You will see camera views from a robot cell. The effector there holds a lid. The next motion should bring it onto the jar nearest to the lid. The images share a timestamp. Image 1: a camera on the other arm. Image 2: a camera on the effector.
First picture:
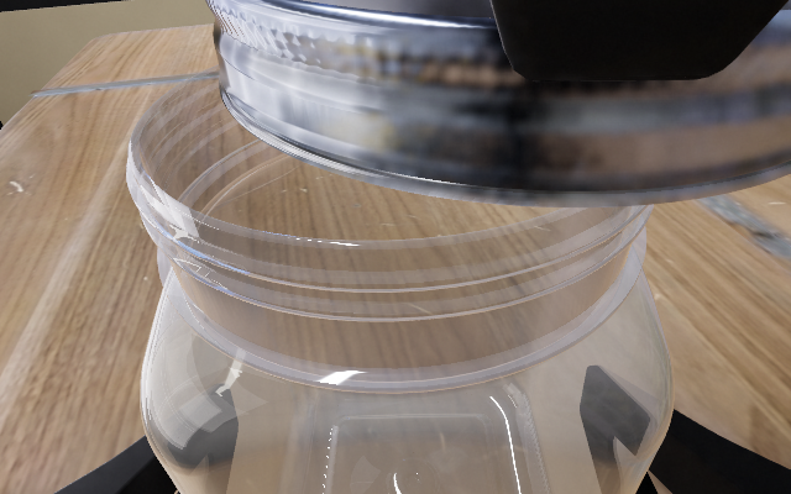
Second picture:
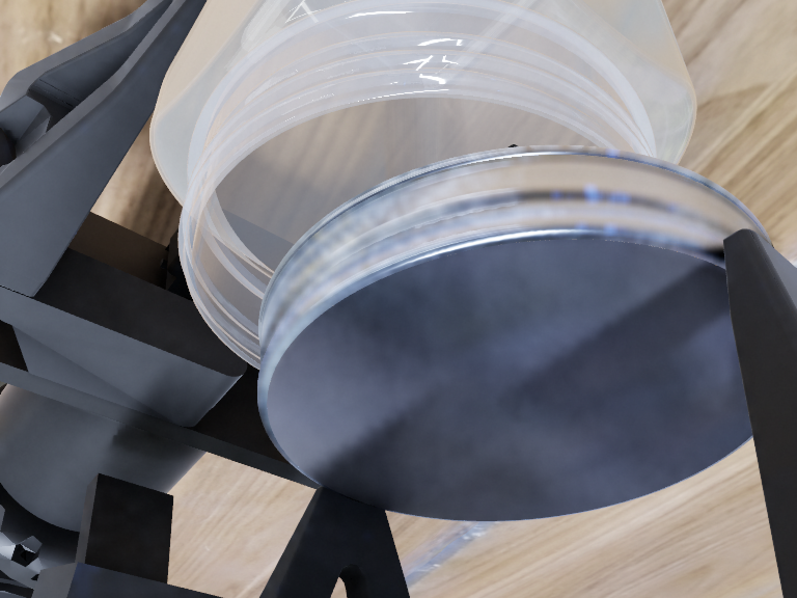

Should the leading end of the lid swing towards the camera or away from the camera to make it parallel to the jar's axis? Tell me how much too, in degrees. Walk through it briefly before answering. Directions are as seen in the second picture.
If it were straight, the lid would be seen about 53° from end-on
It's seen about 54° from end-on
Its rear end leans 54 - 53 = 1° away from the camera, so its leading end points towards the camera
Answer: 1° away

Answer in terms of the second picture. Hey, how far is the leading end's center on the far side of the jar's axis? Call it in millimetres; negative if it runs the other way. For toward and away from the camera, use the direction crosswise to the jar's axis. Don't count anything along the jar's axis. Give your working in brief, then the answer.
The second picture: leading end at x=513, y=335, jar at x=423, y=285
The first picture: leading end at x=504, y=59, jar at x=392, y=94
Let g be the gap along the axis, d the offset away from the second picture's camera, and s the offset to the right in the second picture
s ≈ 14.4 mm
In the second picture it looks 9.1 mm out along the axis: 0.76 g + 0.65 d - 0.04 s = 9.1
In the first picture it looks 4.2 mm out along the axis: 0.94 g - 0.25 d + 0.25 s = 4.2
Solving: g = 3.5 mm, d = 10.8 mm
Answer: 10.8

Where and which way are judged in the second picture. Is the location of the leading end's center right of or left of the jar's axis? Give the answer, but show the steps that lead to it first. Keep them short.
Leading end at x=513, y=335, jar at x=423, y=285
Gap along the axis ≈ 3.6 mm
Pushed straight on, it lands at x=511, y=319
Its miss has a component of 85.5 px right
Scale that way ≈ 5.92 px/mm
Offset = 85.5 / 5.92 = 14.4 mm
Answer: Right
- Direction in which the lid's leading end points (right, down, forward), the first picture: [0.02, 0.79, 0.61]
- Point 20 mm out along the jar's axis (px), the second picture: x=426, y=386
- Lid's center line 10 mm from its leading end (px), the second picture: x=520, y=385
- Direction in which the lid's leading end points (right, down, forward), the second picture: [-0.03, -0.78, 0.63]
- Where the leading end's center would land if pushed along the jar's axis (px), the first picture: x=502, y=82
